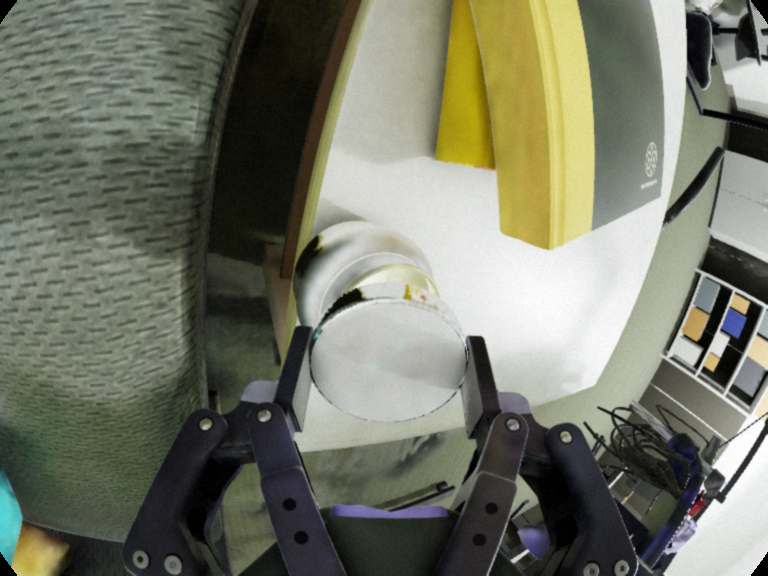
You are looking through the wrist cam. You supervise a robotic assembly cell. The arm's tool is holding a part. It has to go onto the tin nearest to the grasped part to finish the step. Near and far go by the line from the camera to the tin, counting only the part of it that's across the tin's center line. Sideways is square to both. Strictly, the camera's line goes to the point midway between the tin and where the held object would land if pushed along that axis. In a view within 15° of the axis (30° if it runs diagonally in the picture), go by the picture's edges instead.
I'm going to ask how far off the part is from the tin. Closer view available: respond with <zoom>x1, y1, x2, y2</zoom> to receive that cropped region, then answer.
<zoom>240, 170, 550, 480</zoom>
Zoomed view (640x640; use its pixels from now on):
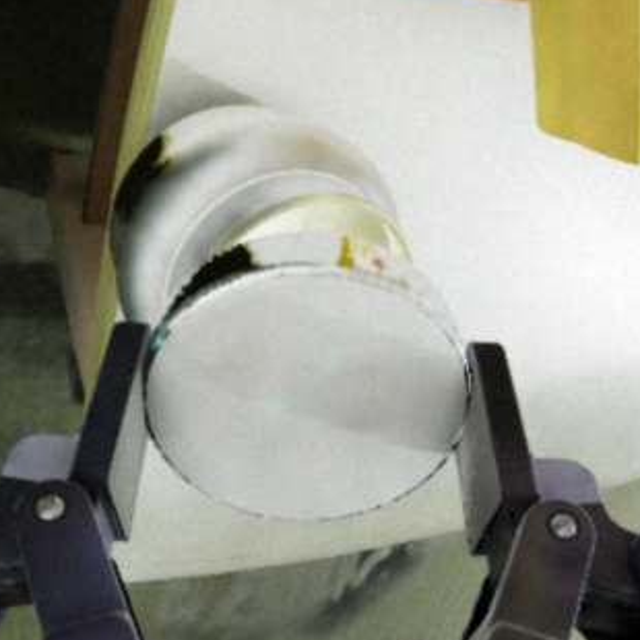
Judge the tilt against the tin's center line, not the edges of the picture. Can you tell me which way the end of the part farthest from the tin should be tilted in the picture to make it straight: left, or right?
Right
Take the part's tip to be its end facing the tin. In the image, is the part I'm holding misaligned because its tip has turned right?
Yes
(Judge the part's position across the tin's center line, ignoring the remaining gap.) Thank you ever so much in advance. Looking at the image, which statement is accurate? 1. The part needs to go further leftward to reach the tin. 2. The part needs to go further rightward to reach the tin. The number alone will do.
2
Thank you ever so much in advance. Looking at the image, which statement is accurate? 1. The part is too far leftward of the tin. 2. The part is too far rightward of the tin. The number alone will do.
1
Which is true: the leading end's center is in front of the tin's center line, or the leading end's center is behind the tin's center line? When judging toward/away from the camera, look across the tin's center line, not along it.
in front
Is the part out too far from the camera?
No
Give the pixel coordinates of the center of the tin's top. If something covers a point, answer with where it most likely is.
x=309, y=318
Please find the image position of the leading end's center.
x=306, y=372
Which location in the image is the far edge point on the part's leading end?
x=373, y=466
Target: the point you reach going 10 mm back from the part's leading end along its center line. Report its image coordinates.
x=306, y=403
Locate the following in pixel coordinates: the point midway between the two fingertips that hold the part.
x=307, y=348
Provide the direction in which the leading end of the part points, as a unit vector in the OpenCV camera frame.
[0.01, -0.44, 0.90]
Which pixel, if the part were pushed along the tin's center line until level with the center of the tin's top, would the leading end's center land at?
x=271, y=325
